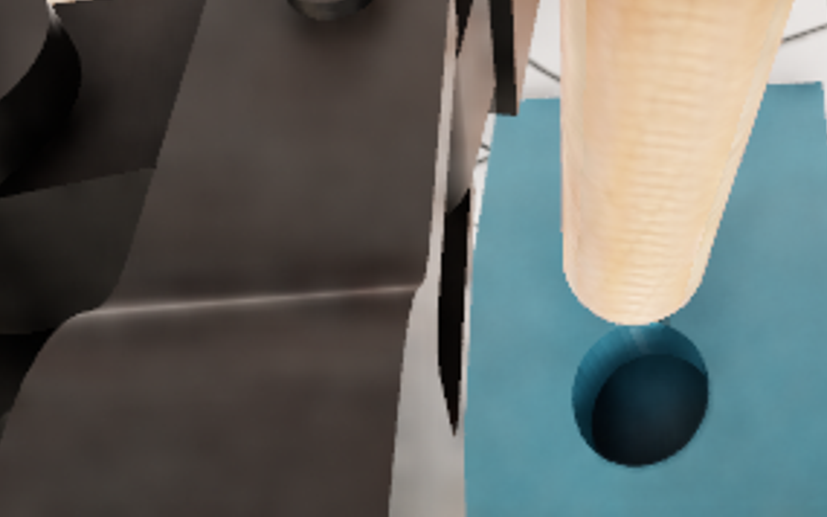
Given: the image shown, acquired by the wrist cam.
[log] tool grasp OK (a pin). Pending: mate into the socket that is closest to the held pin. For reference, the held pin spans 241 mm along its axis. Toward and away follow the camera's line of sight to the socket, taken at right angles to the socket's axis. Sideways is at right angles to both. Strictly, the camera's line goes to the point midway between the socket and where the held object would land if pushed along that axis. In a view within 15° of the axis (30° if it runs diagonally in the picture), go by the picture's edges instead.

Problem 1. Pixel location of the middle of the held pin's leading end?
[634, 258]
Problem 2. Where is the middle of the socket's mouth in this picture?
[640, 390]
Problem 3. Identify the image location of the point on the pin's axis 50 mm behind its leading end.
[656, 129]
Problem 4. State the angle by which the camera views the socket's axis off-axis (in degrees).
18°
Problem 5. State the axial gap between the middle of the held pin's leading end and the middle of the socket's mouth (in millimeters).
25.7 mm
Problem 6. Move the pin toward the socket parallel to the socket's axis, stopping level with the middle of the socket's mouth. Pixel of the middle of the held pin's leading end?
[654, 308]
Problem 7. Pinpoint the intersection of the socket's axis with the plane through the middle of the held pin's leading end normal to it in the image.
[617, 347]
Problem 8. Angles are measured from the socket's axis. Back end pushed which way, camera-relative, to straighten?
Away from the camera.
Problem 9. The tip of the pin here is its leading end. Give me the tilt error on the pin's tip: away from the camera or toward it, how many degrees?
Away from the camera, 7°
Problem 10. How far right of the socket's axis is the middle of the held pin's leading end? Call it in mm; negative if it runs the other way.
+8.8
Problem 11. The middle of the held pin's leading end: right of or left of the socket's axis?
Right
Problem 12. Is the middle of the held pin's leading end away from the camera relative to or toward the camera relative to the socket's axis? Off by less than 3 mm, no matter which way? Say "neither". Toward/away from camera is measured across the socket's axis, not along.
Away
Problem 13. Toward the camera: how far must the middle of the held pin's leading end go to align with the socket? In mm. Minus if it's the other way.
+12.9
